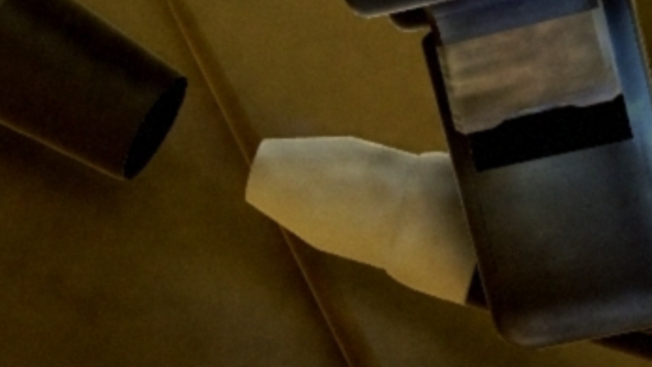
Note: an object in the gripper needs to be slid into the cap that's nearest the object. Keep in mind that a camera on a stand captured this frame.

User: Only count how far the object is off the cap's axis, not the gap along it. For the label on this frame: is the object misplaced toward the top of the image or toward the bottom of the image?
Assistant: Top

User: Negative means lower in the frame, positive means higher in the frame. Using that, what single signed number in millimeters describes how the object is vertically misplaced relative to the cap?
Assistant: +1.7 mm

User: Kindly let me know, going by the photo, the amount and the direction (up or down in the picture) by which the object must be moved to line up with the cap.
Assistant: Down, 1.7 mm

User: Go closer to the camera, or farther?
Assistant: Closer.

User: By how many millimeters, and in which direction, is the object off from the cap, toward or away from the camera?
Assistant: 5.6 mm away from the camera

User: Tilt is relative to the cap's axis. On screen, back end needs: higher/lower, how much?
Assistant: Lower, 14°

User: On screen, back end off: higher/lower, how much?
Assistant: Higher, 14°
